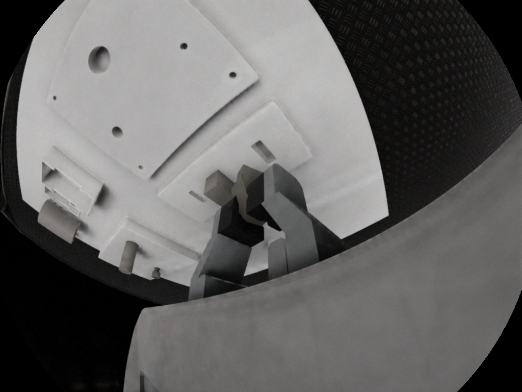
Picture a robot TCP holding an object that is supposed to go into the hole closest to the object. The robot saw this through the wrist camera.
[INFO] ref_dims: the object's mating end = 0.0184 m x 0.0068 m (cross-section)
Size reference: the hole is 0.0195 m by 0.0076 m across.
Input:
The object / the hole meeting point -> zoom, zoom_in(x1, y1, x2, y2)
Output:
zoom_in(180, 100, 310, 230)
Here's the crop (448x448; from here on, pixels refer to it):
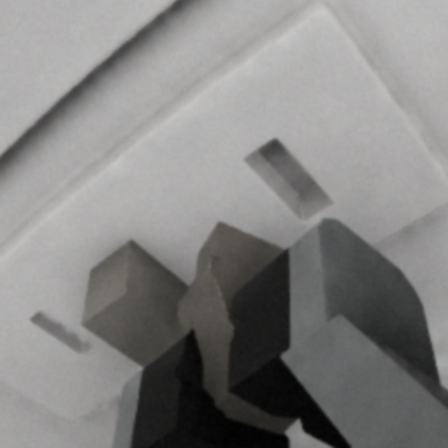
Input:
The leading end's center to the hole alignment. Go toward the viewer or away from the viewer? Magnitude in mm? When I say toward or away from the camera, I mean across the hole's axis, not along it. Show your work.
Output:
Leading end at (265, 261), hole at (290, 182)
Gap along the axis ≈ 31.2 mm
Pushed straight in, it lands at (252, 148)
Its miss has a component of 38.9 px toward the viewer
Scale that way ≈ 4.48 px/mm
Offset = 38.9 / 4.48 = 8.7 mm
Final answer: 8.7 mm away
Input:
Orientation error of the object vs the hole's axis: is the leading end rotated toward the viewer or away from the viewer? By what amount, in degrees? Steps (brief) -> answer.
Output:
Leading end at (265, 261)
10 mm back along its center line: (265, 310)
If it were straight, that would be at (270, 310)
The difference has a component of 0.8 px toward the viewer
At about 5.23 px/mm, that's 0.8 / 5.23 = 0.2 mm
Its tail end leans asin(0.2 / 10) = 1° that way, so its leading end points away from the viewer
Final answer: 1° away
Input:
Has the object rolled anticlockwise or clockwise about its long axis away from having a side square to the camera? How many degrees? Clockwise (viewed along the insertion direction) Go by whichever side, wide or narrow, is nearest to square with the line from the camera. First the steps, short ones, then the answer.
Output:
Across its leading end, its midline runs from (208, 237) to (318, 284)
Square to the camera, that would run from (201, 262) to (328, 261)
So it's rolled about 30° clockwise
Final answer: 30° clockwise
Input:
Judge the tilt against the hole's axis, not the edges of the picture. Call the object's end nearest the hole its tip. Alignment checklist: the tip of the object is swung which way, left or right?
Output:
right
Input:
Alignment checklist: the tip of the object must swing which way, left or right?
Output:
left
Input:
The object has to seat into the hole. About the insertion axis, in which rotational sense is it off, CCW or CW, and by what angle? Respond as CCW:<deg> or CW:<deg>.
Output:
CCW:24
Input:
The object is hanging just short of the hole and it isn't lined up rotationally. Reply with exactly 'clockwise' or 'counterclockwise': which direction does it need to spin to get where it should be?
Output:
clockwise
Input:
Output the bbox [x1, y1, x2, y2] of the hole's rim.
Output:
[242, 137, 334, 223]
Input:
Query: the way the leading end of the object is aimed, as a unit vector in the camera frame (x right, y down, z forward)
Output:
[-0.02, -0.73, 0.68]
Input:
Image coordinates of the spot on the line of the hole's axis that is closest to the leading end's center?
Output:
(310, 297)
